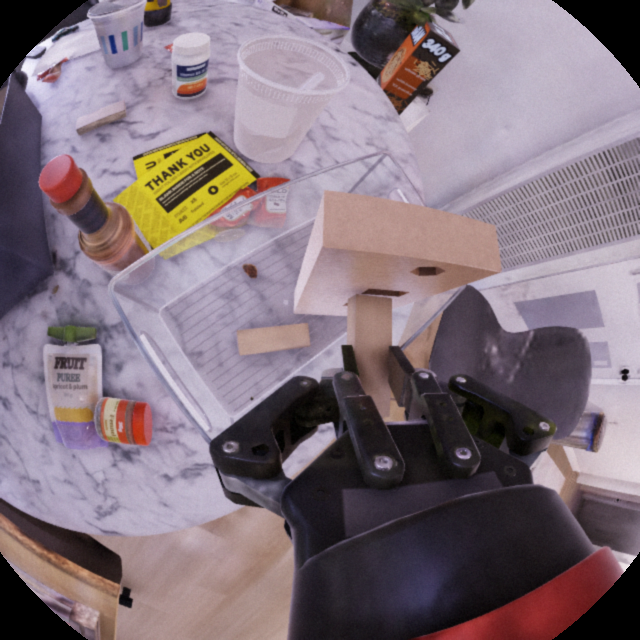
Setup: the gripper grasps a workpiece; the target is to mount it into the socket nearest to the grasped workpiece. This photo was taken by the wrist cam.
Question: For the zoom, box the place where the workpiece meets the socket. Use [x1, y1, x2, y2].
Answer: [310, 270, 460, 420]
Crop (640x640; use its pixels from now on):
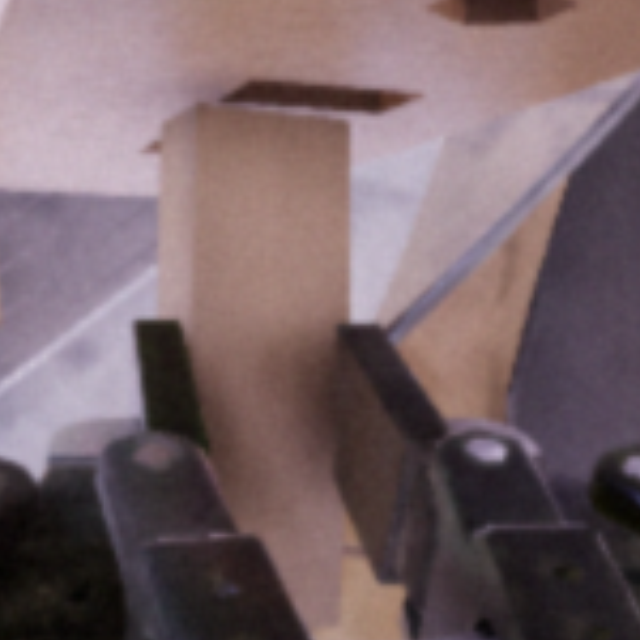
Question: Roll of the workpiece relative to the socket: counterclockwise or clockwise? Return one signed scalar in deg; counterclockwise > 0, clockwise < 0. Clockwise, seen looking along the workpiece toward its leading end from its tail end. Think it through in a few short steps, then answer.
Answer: Across its leading end, its midline runs from [176, 112] to [327, 128]
Matched to the socket, that would run from [173, 114] to [331, 126]
So it's rolled about 6° clockwise
=> -6
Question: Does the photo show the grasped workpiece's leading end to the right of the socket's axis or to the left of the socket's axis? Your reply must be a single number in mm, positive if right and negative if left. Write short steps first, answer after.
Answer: Leading end at [254, 120], socket at [321, 97]
Gap along the axis ≈ 3.6 mm
Pushed straight in, it lands at [254, 97]
Its miss has a component of 66.8 px left
Scale that way ≈ 6.56 px/mm
Offset = 66.8 / 6.56 = 10.2 mm
=> -10.2
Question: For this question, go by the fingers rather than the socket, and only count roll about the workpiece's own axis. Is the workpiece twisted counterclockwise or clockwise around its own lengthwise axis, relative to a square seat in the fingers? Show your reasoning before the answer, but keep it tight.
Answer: Across its leading end, its midline runs from [176, 112] to [327, 128]
Square in the fingers, that would run from [171, 117] to [334, 124]
So it's rolled about 14° clockwise
=> clockwise
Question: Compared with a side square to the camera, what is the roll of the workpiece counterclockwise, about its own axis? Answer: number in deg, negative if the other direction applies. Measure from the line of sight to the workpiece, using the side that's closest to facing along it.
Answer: -24
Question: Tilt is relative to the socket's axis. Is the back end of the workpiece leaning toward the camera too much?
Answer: Yes
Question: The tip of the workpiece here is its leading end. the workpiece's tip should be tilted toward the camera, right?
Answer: yes
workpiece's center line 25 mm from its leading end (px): [253, 286]
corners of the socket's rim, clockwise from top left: [216, 101], [252, 79], [428, 94], [380, 114]
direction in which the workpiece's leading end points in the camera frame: [0.03, -0.99, 0.14]
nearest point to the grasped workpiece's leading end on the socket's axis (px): [321, 121]
